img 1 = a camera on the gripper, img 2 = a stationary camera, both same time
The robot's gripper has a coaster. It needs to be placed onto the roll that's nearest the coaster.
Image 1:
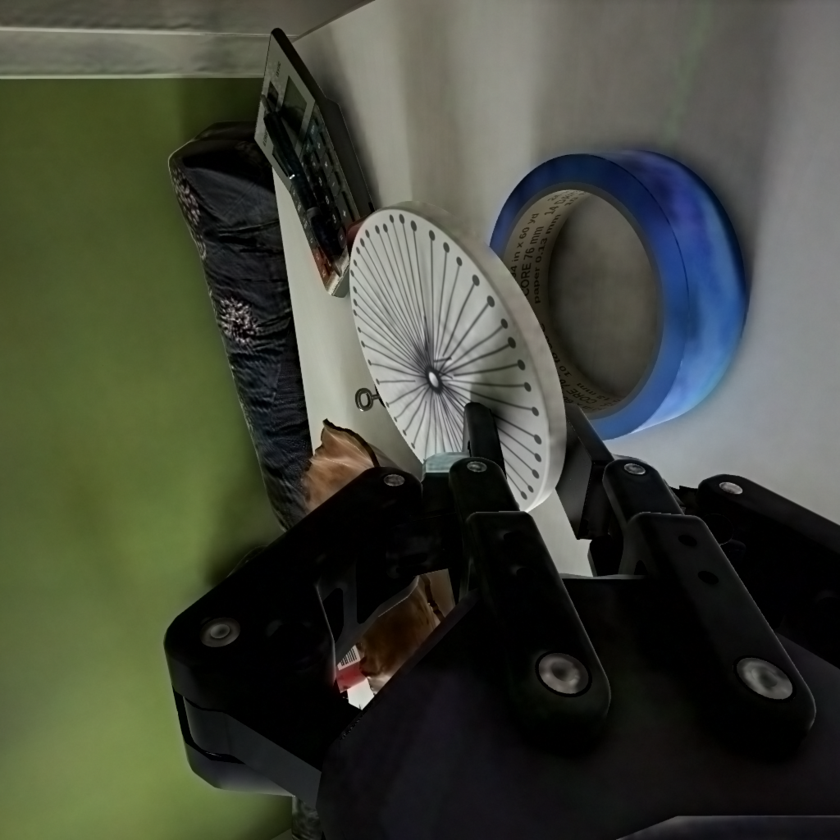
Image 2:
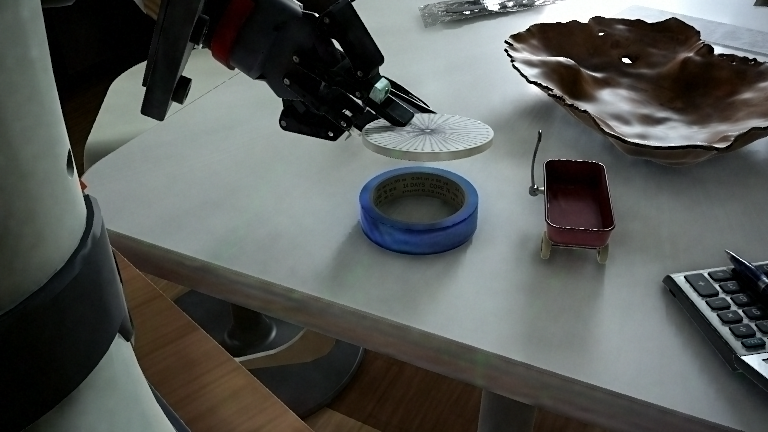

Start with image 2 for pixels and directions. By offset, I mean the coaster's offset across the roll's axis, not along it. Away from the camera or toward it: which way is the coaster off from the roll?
away
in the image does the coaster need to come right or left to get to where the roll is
left
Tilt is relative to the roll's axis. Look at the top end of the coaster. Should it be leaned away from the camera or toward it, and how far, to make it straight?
Toward the camera, 10 degrees
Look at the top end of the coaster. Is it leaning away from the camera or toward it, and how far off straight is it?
Away from the camera, 10 degrees
